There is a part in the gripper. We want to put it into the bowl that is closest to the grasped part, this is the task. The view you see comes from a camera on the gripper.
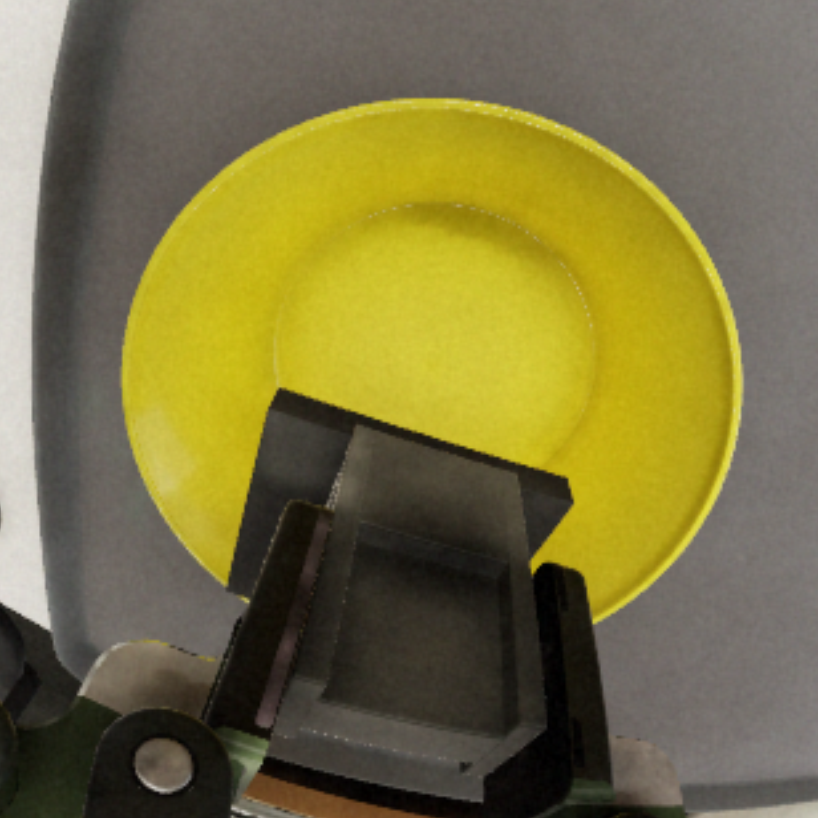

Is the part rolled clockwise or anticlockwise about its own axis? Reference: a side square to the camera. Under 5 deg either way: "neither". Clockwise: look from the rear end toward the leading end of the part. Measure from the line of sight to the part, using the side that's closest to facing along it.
Clockwise

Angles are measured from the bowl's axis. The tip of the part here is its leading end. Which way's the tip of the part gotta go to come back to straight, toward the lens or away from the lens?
Away

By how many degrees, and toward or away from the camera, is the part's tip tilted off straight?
4 degrees, toward the camera.

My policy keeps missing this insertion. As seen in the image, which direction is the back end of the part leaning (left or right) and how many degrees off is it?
Right, 2 degrees

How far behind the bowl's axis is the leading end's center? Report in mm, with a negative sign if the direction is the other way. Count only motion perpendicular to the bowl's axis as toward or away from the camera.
1.2

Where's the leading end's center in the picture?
(378, 543)

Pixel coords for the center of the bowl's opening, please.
(426, 453)

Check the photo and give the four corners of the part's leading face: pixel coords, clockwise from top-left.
(278, 385), (568, 476), (449, 647), (228, 584)

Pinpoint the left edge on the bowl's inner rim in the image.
(129, 406)

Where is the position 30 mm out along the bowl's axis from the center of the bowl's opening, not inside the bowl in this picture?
(418, 525)

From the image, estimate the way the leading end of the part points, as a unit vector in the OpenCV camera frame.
[0.14, -0.41, 0.90]

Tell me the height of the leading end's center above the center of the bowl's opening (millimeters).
36.6 mm

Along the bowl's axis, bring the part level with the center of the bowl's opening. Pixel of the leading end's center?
(395, 453)

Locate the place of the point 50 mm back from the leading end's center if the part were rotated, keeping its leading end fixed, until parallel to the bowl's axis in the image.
(335, 747)
